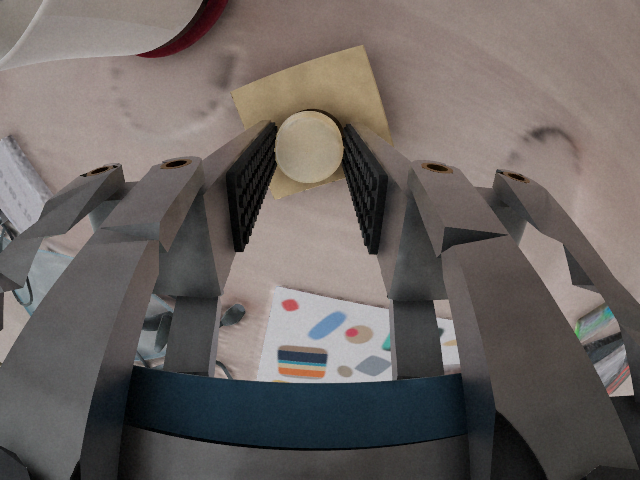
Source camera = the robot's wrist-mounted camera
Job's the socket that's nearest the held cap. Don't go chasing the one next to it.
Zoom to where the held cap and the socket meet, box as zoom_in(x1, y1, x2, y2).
zoom_in(220, 60, 370, 210)
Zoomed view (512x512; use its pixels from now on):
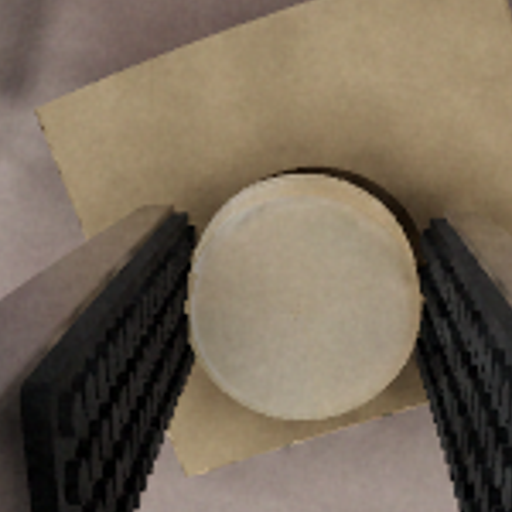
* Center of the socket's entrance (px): x=315, y=277
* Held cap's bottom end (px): x=303, y=281
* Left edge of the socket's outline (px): x=203, y=278
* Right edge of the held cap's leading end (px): x=414, y=280
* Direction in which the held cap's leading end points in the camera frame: [-0.02, -0.53, 0.85]
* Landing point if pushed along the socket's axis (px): x=304, y=279

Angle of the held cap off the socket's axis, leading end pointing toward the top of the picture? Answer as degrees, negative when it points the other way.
2.0

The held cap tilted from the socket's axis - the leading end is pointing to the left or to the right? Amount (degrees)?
Left, 3.5°

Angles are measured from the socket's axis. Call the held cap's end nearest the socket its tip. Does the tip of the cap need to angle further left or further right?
Further right
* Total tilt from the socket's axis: 4.0°
